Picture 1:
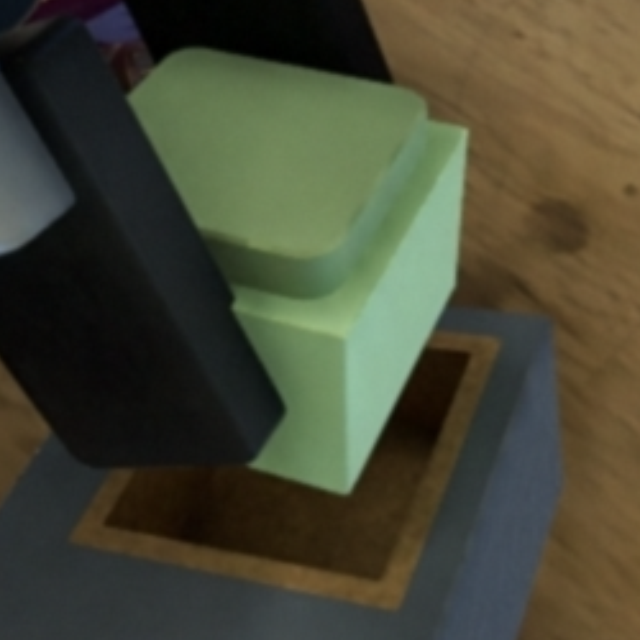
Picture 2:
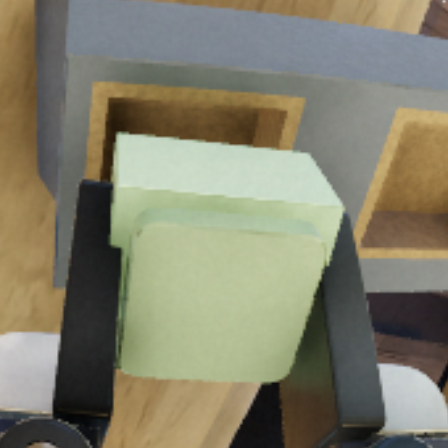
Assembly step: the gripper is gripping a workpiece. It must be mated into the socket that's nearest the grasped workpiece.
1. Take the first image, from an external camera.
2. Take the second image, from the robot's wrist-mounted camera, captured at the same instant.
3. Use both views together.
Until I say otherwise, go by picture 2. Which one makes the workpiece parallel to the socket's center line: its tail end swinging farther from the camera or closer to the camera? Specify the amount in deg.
farther, 10°
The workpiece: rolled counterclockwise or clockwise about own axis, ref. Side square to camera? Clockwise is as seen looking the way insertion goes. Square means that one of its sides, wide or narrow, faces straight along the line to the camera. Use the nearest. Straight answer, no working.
clockwise
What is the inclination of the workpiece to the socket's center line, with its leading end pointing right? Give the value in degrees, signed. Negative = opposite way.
0
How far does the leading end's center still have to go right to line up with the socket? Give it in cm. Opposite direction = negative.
0.0
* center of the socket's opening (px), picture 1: [293, 436]
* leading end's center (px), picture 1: [260, 342]
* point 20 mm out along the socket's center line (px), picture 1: [249, 301]
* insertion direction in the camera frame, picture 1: [0.18, 0.68, 0.71]
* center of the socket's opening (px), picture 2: [186, 178]
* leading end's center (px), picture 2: [200, 228]
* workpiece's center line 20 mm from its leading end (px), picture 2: [216, 296]
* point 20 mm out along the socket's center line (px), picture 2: [203, 248]
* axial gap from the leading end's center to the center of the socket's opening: 1.5 cm
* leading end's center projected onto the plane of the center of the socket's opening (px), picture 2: [188, 178]
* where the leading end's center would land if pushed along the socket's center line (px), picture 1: [292, 437]
